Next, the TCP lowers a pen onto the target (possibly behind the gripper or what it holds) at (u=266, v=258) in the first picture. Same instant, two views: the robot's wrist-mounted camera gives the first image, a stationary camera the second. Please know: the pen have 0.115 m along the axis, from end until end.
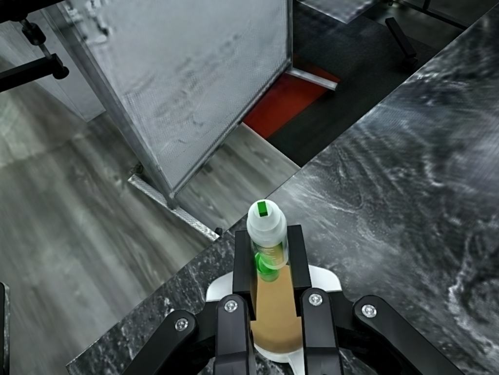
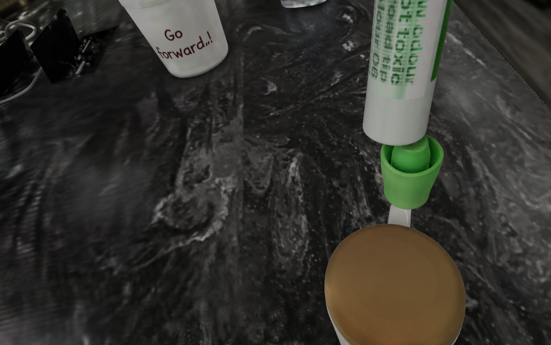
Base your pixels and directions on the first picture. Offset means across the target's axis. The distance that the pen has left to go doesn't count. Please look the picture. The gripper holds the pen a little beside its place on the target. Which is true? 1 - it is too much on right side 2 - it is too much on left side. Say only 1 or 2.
1
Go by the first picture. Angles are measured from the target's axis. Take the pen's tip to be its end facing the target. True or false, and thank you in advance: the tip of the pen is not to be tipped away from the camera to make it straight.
True
